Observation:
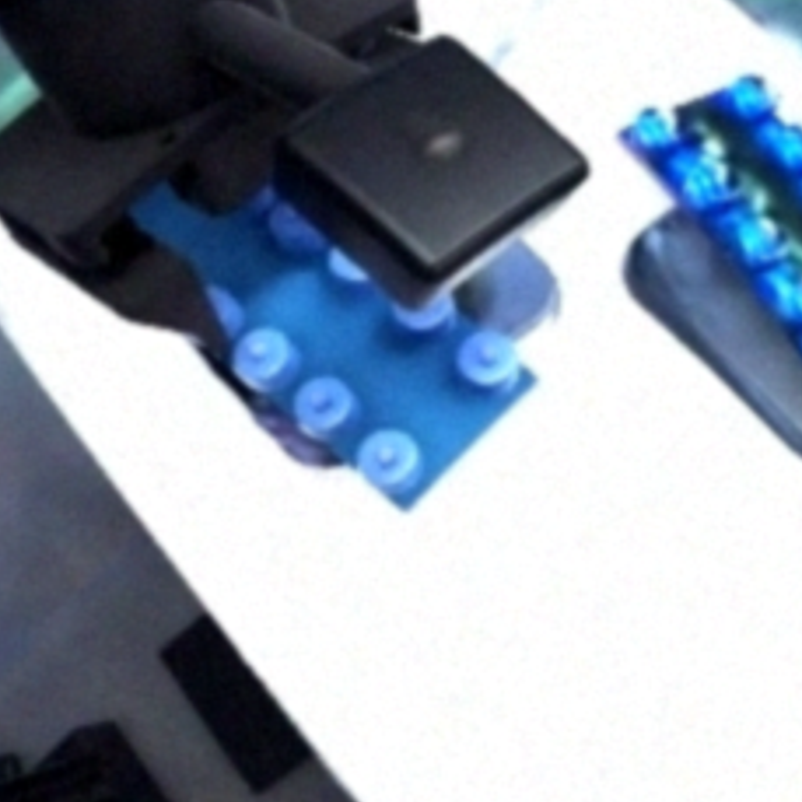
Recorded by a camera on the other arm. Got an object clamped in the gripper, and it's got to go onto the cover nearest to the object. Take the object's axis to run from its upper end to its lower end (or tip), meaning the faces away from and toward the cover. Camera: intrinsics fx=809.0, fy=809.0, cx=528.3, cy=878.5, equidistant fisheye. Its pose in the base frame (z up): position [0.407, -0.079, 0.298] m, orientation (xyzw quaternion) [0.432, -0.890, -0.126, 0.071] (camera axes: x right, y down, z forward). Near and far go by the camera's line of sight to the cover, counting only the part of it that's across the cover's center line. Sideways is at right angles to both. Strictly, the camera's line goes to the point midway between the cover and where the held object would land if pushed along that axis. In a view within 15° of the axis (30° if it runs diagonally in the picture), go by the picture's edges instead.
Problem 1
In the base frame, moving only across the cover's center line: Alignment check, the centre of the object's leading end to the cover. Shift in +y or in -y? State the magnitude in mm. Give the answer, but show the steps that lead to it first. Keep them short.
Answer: Move right ≈ 20.7 mm, along [-0.19, -0.98, 0.00]
Move away from the camera ≈ 5.4 mm, along [0.98, -0.19, 0.00]
y: 20.7 × -0.98 + 5.4 × -0.19 = -21.3 mm
=> 21.3 mm -y
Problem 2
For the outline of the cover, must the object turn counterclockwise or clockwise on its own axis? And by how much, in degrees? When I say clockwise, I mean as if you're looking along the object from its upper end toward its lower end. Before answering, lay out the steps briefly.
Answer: Across its lower end, its midline runs from (230, 368) to (357, 240)
Matched to the cover, that would run from (222, 360) to (366, 247)
So it's rolled about 8° counterclockwise
=> 8° clockwise
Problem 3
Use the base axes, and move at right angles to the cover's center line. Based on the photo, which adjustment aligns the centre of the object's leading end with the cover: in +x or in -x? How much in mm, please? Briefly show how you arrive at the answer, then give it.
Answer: Move right ≈ 20.7 mm, along [-0.19, -0.98, 0.00]
Move away from the camera ≈ 5.4 mm, along [0.98, -0.19, 0.00]
x: 20.7 × -0.19 + 5.4 × 0.98 = 1.4 mm
=> 1.4 mm +x
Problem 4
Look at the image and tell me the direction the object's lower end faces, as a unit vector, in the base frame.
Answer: [0.03, -0.01, -1.00]
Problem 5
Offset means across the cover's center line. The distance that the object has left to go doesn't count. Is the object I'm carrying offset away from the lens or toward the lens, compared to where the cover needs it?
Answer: It's offset toward the lens.
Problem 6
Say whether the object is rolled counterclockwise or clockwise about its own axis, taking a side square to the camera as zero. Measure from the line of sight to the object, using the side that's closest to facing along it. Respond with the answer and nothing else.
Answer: counterclockwise
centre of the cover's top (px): (350, 280)
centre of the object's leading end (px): (293, 301)
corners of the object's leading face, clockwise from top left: (202, 137), (539, 384), (407, 516), (85, 257)
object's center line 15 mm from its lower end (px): (282, 286)
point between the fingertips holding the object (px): (284, 289)
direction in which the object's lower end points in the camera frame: [-0.03, -0.32, 0.95]
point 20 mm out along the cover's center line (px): (339, 257)
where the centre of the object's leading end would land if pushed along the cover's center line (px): (304, 318)
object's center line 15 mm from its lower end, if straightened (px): (281, 285)
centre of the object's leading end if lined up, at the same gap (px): (341, 261)
